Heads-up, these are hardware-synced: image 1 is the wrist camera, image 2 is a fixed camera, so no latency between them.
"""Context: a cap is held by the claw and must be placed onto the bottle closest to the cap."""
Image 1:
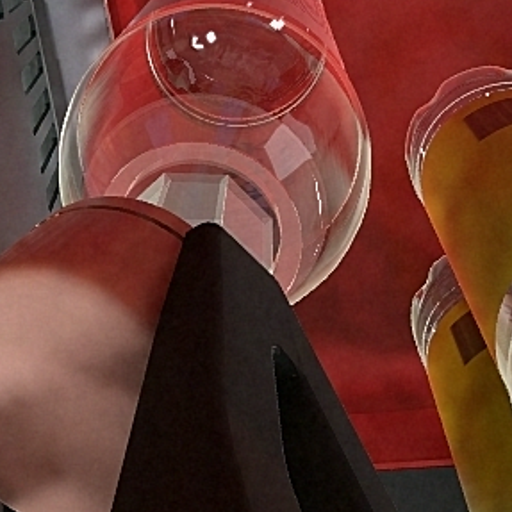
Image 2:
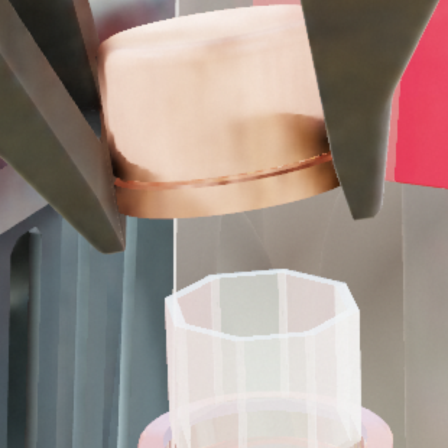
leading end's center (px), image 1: [123, 316]
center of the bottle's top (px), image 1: [185, 298]
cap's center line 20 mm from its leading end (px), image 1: [53, 402]
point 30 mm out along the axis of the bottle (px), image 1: [157, 441]
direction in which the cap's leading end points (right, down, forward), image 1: [0.34, -0.17, 0.92]
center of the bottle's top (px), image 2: [261, 304]
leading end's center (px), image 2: [235, 189]
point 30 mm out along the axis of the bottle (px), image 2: [254, 69]
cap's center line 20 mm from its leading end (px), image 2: [211, 29]
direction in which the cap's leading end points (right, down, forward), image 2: [0.15, 0.97, 0.21]
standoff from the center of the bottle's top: 12.5 mm
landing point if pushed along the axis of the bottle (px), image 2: [238, 284]
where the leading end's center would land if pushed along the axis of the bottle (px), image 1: [138, 269]
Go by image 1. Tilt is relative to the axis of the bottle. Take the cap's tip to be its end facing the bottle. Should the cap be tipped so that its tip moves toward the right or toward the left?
Its tip should move toward the left.
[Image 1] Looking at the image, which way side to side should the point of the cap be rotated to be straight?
Left
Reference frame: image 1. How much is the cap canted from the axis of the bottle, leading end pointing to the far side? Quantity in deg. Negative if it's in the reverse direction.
0.7
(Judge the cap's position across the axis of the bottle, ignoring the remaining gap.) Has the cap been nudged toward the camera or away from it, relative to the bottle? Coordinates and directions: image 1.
Toward it
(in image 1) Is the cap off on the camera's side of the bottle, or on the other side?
the camera's side
